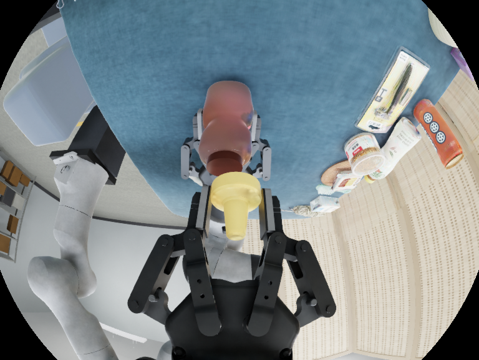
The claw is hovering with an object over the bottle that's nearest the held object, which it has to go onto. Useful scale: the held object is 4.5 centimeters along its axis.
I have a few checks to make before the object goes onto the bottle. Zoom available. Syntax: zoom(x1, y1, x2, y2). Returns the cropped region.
zoom(140, 120, 310, 290)
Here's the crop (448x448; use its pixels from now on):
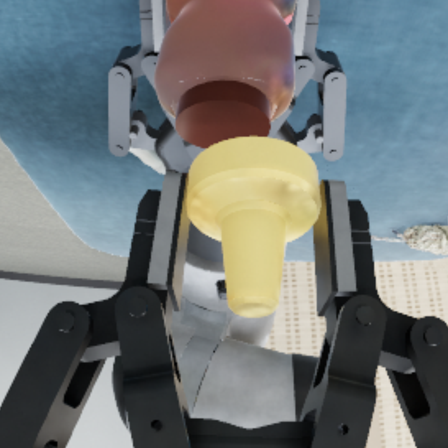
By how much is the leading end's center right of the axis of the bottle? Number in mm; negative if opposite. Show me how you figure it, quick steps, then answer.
Leading end at (253, 178), bottle at (223, 128)
Gap along the axis ≈ 28.6 mm
Pushed straight on, it lands at (253, 105)
Its miss has a component of 30.3 px right
Scale that way ≈ 2.72 px/mm
Offset = 30.3 / 2.72 = 11.1 mm
Answer: 11.1
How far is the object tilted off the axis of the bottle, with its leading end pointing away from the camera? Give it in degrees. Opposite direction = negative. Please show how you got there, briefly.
Leading end at (253, 178)
30 mm back along its center line: (252, 263)
If it were straight, that would be at (253, 269)
The difference has a component of 4.8 px closer to the camera
At about 0.92 px/mm, that's 4.8 / 0.92 = 5.2 mm
Its tail end leans asin(5.2 / 30) = 10° that way, so its leading end points farther from the camera
Answer: 10
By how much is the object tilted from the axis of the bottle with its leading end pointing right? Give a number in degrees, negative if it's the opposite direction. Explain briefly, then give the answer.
Leading end at (253, 178)
30 mm back along its center line: (252, 263)
If it were straight, that would be at (253, 269)
The difference has a component of 1.9 px left
At about 3.43 px/mm, that's 1.9 / 3.43 = 0.6 mm
Its tail end leans asin(0.6 / 30) = 1° that way, so its leading end points right
Answer: 1
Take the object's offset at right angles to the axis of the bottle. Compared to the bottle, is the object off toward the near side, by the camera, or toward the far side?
Toward the near side, 15.5 mm.
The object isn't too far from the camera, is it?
No, it isn't.
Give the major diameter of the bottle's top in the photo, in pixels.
95
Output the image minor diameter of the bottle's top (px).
51
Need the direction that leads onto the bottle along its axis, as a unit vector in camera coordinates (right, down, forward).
[-0.01, -0.88, 0.48]
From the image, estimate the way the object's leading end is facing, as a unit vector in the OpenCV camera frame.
[0.00, -0.78, 0.63]
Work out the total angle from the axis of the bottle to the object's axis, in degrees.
10
